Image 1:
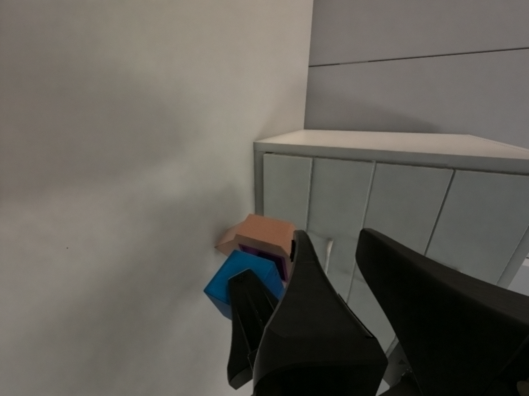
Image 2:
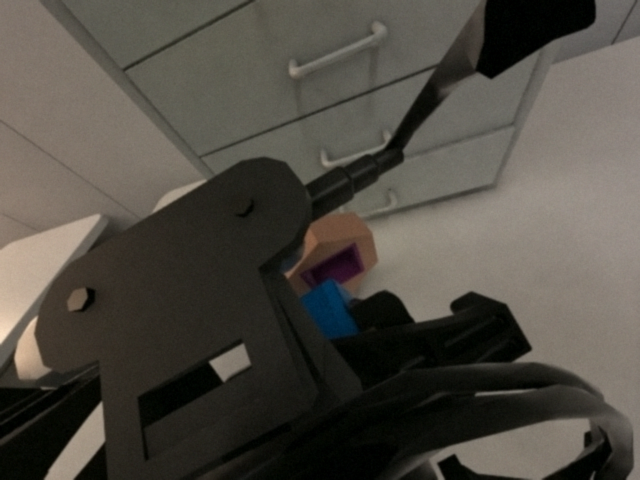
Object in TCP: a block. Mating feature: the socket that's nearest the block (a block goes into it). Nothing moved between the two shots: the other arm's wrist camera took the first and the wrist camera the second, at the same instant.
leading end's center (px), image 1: (260, 269)
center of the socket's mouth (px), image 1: (264, 264)
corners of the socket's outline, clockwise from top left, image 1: (241, 246), (281, 258), (285, 281), (250, 268)
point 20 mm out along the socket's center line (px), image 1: (256, 279)
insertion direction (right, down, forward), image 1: [0.41, -0.64, 0.65]
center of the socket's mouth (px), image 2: (335, 272)
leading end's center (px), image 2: (318, 299)
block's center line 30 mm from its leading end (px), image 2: (332, 332)
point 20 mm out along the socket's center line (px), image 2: (345, 289)
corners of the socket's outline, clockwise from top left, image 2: (304, 274), (352, 246), (361, 271), (321, 294)
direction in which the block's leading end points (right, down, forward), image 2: [-0.40, -0.72, 0.57]
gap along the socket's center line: 19 mm
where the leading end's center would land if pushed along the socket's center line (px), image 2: (310, 281)
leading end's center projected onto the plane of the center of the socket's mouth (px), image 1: (267, 253)

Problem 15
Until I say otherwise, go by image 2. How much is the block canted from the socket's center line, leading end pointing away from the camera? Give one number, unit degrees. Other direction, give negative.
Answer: -5

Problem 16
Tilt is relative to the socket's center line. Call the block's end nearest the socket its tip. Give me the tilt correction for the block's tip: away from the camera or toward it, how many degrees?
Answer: Away from the camera, 5°

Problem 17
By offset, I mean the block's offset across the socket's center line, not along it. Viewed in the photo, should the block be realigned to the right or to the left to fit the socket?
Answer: Right

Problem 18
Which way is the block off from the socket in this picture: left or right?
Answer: left

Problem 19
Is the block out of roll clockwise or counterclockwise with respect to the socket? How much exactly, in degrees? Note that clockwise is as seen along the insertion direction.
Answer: counterclockwise, 8°

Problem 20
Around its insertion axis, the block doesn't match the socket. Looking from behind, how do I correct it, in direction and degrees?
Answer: Clockwise by 8°
